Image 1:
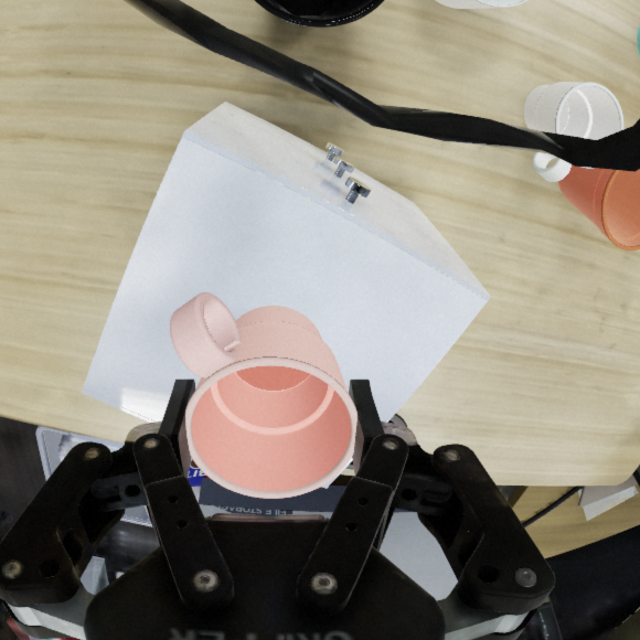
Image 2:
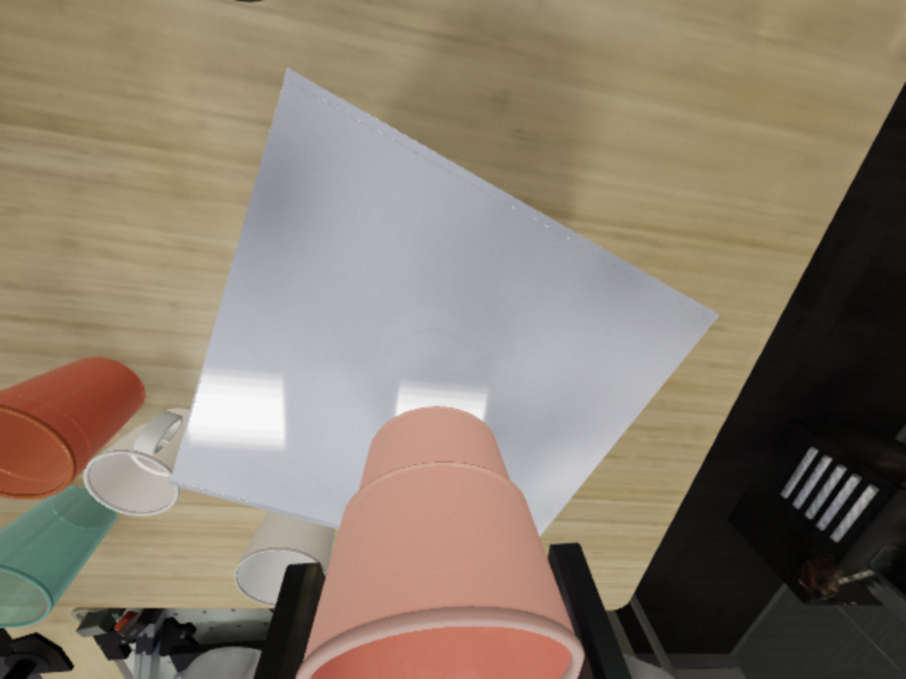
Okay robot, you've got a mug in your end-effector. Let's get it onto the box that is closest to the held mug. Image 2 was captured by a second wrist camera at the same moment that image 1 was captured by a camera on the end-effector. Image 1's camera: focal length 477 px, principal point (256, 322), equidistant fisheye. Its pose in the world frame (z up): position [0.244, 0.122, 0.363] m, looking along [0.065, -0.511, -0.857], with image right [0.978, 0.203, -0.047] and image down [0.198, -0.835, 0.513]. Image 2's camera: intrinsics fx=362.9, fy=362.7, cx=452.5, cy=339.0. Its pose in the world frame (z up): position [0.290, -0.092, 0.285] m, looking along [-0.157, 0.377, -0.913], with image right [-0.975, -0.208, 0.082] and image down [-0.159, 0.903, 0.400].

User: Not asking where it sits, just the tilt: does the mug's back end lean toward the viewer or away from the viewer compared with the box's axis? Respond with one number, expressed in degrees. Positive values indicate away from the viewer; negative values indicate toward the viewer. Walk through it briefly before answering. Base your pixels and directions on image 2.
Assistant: If it were straight, the mug would be seen about 41° from end-on
It's seen about 48° from end-on
Its back end leans 48 - 41 = 7° away from the viewer, so its leading end points toward the viewer
Final answer: 7
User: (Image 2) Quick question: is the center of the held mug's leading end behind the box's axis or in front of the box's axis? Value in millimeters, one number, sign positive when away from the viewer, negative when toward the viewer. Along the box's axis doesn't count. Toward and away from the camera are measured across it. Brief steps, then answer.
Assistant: Image 2: leading end at (433, 451), box at (434, 403)
Image 1: leading end at (273, 350), box at (271, 350)
Let g be the gap along the axis, d the offset away from image 2's camera, and s the offset to the right in image 2
s ≈ -1.1 mm
In image 2 it looks 17.9 mm out along the axis: 0.55 g + 0.83 d + 0.01 s = 17.9
In image 1 it looks 0.0 mm out along the axis: 0.56 g - 0.83 d + 0.03 s = 0.0
Solving: g = 16.2 mm, d = 10.9 mm
Final answer: 10.9
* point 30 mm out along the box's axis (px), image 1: (270, 387)
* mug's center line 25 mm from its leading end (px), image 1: (272, 377)
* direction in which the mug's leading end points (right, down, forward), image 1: [0.05, -0.41, 0.91]
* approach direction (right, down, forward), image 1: [0.05, -0.51, 0.86]
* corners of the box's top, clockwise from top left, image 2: (285, 65), (721, 314), (509, 575), (167, 485)
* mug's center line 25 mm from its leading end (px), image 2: (436, 513)
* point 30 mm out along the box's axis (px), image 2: (437, 454)
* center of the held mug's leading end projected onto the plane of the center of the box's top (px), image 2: (432, 425)
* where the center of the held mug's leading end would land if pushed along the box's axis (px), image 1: (273, 332)
